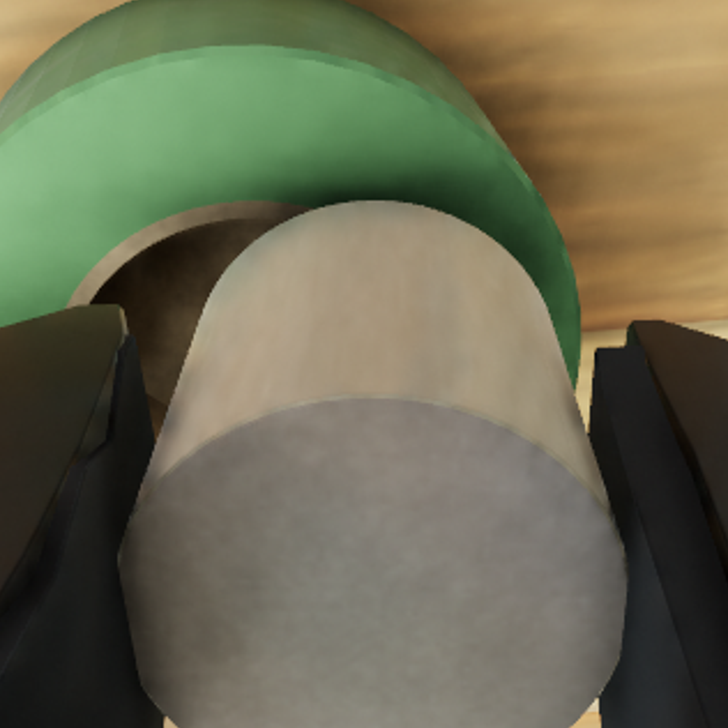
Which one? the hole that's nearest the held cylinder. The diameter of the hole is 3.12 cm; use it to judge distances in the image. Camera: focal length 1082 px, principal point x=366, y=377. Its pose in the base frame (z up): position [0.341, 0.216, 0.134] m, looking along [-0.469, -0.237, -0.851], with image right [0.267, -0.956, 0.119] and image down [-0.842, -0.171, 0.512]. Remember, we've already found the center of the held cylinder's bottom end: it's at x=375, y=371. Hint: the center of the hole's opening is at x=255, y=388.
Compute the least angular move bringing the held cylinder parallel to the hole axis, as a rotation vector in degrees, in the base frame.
[8, -1, 0]
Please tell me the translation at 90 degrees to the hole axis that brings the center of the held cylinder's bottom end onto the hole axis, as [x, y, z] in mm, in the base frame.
[-6.2, 8.4, 0.0]
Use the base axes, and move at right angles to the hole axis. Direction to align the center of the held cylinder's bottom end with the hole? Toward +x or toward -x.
-x
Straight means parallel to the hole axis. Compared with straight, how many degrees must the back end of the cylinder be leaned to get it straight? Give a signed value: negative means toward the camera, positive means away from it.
+4°
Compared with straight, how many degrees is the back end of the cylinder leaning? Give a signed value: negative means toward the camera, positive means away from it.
-4°
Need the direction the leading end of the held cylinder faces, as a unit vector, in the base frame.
[-0.01, -0.14, -0.99]
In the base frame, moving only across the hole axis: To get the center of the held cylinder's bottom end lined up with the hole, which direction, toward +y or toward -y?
+y
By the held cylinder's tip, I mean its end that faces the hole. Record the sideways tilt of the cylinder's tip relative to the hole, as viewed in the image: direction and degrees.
Right, 7°
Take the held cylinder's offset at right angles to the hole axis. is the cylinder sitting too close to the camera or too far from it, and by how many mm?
too close to the camera, 2.7 mm
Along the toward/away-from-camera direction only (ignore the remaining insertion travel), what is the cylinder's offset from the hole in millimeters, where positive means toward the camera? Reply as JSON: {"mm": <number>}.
{"mm": 2.7}
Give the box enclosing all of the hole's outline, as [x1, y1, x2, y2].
[68, 218, 434, 530]
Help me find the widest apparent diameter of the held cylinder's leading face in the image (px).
361
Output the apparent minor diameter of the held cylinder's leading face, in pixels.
319
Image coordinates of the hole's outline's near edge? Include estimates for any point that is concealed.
x=224, y=220
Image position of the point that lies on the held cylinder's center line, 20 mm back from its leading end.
x=373, y=515
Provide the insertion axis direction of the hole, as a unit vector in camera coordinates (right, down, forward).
[-0.12, -0.51, 0.85]
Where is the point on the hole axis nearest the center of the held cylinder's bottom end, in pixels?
x=256, y=417
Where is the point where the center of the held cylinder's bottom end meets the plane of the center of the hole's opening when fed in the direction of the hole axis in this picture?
x=368, y=343
